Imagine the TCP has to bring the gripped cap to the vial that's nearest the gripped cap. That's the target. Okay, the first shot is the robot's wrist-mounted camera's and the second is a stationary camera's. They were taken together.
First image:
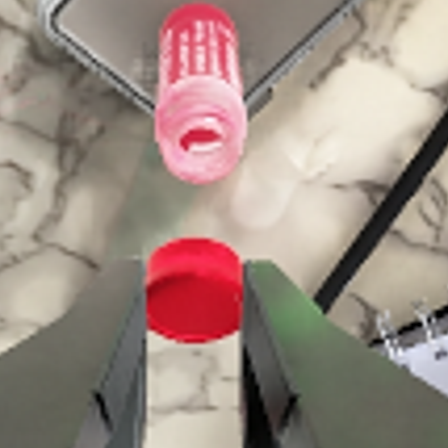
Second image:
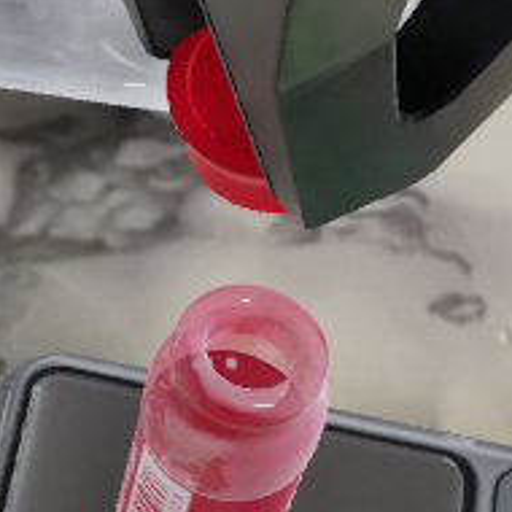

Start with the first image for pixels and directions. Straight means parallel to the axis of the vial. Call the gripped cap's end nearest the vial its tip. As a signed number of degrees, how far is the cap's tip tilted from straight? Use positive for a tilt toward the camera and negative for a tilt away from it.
+14°

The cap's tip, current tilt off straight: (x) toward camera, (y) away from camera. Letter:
x

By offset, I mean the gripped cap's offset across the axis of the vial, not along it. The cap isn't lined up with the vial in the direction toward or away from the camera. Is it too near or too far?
Too far

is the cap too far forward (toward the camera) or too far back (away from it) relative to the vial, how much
too far back, 3 mm

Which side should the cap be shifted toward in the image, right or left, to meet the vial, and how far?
Right, 2 mm

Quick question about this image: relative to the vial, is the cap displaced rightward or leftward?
It's displaced leftward.

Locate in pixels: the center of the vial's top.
(201, 150)

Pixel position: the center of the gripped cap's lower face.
(194, 268)

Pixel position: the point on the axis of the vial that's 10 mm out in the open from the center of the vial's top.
(202, 175)

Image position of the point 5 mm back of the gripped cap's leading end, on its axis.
(194, 292)

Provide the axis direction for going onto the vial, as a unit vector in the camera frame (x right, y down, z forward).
[0.01, -0.59, 0.81]

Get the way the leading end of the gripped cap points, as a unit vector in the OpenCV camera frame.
[0.01, -0.76, 0.65]

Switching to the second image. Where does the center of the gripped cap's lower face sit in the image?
(279, 132)

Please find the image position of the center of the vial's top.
(252, 345)

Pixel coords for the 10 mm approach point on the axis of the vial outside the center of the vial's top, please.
(270, 291)

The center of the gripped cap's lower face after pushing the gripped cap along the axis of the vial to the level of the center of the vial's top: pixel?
(215, 347)

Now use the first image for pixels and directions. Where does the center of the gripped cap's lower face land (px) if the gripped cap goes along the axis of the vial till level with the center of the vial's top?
(193, 165)
